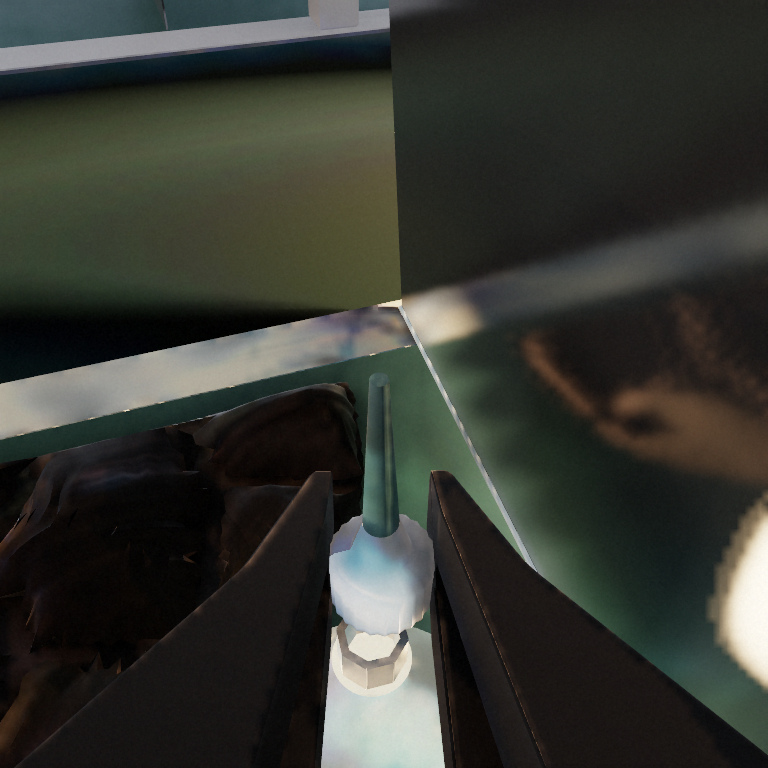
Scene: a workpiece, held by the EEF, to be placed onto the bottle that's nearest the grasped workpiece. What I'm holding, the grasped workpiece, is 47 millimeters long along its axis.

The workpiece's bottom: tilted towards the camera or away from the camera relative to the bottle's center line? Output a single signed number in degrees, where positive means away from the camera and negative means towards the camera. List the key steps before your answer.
Bottom at [381, 587]
30 mm back along its center line: [379, 470]
If it were straight, that would be at [386, 466]
The difference has a component of 4.2 px towards the camera
At about 6.14 px/mm, that's 4.2 / 6.14 = 0.7 mm
Its back end leans asin(0.7 / 30) = 1° that way, so its bottom points away from the camera
Answer: 1

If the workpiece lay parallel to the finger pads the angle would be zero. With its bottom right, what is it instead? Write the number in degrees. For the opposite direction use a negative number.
1

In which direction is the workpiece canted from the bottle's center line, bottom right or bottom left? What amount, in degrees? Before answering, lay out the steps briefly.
Bottom at [381, 587]
30 mm back along its center line: [379, 470]
If it were straight, that would be at [386, 466]
The difference has a component of 6.1 px left
At about 7.83 px/mm, that's 6.1 / 7.83 = 0.8 mm
Its back end leans asin(0.8 / 30) = 2° that way, so its bottom points right
Answer: right, 2°

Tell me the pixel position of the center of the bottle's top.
[372, 634]

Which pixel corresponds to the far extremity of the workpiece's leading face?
[382, 542]

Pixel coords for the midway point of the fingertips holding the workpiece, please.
[380, 500]

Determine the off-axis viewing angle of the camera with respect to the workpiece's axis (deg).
29°

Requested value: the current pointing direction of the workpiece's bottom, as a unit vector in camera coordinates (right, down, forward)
[0.01, 0.69, 0.72]

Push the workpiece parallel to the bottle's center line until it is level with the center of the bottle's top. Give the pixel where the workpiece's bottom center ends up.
[380, 632]
